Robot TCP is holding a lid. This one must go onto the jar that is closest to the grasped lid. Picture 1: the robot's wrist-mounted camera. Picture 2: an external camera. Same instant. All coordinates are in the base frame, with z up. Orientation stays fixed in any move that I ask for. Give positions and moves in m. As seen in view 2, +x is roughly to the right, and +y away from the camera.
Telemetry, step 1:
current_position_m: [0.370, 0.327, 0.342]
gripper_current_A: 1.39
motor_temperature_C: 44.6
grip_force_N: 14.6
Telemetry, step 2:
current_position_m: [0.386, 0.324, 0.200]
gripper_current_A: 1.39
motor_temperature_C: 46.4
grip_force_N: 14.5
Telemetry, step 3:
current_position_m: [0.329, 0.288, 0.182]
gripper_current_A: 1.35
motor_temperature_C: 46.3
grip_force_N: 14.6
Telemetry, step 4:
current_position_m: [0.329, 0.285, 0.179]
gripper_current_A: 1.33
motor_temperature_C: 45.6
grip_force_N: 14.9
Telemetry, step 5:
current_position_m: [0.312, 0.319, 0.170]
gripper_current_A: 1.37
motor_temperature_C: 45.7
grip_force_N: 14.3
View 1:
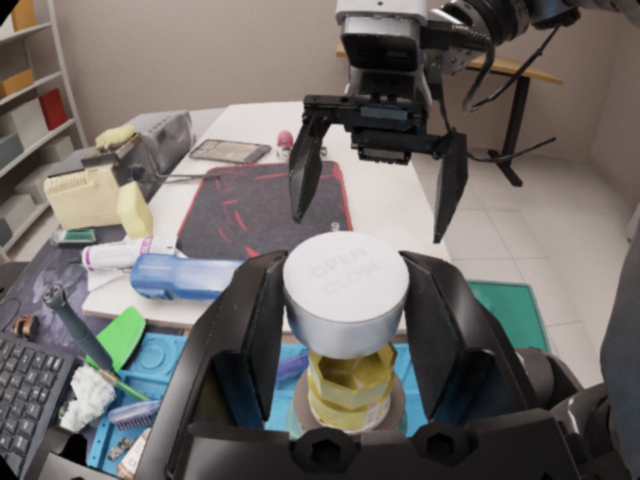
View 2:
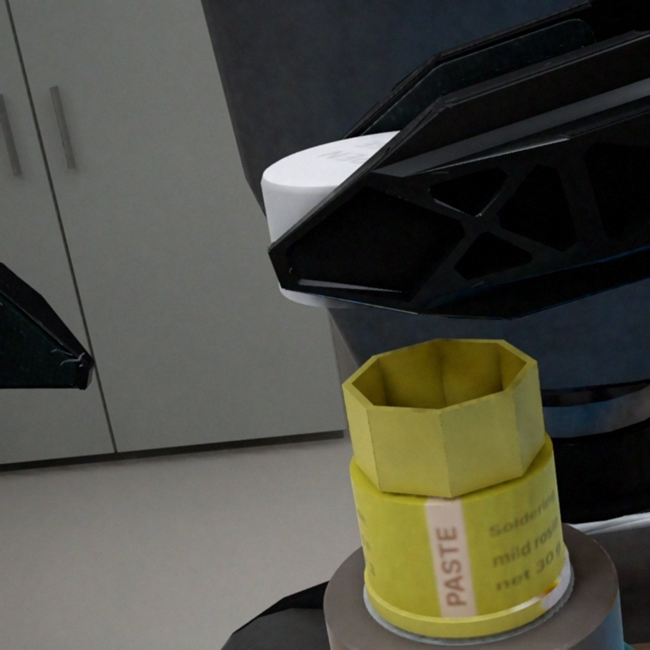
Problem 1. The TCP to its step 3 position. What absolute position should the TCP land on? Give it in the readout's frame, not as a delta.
[0.329, 0.288, 0.182]
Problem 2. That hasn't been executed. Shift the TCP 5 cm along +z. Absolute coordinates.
[0.312, 0.319, 0.220]
